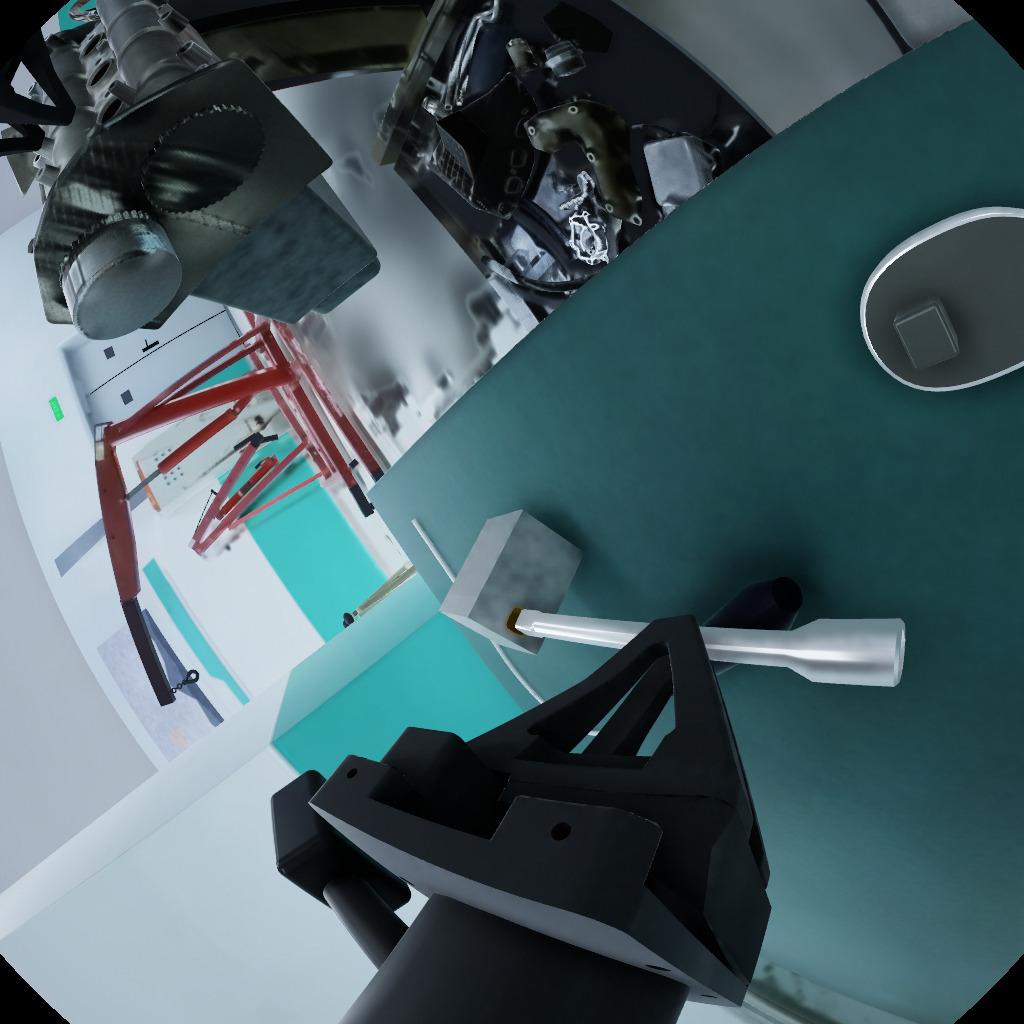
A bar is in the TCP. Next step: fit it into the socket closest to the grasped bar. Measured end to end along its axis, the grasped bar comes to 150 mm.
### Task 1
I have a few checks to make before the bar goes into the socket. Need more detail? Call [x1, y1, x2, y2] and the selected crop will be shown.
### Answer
[500, 570, 600, 670]
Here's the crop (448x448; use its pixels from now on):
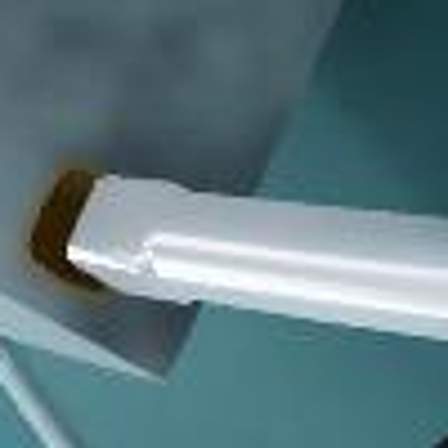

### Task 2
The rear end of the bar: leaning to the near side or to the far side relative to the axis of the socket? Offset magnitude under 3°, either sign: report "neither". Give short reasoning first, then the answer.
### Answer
Leading end at (108, 233)
30 mm back along its center line: (319, 262)
If it were straight, that would be at (270, 259)
The difference has a component of 52.3 px to the far side
At about 9.65 px/mm, that's 52.3 / 9.65 = 5.4 mm
Its rear end leans asin(5.4 / 30) = 10° that way, so its leading end points to the near side
Answer: Far side

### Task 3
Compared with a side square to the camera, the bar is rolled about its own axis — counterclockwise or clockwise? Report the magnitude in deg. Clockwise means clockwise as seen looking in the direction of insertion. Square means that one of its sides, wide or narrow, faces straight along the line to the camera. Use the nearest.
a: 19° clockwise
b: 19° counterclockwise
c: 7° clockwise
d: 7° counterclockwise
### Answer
a

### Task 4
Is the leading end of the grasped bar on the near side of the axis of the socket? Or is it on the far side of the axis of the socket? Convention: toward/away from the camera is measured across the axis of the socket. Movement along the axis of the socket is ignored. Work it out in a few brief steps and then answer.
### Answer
Leading end at (108, 233), socket at (86, 230)
Gap along the axis ≈ 3.2 mm
Pushed straight in, it lands at (93, 230)
Its miss has a component of 6.9 px to the far side
Scale that way ≈ 8.91 px/mm
Offset = 6.9 / 8.91 = 0.8 mm
Answer: Far side

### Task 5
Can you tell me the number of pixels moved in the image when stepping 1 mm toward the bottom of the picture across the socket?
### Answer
10.0

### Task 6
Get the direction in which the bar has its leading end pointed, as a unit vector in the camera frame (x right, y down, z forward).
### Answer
[-0.59, 0.10, 0.80]

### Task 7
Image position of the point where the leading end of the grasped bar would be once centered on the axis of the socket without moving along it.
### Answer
(101, 233)
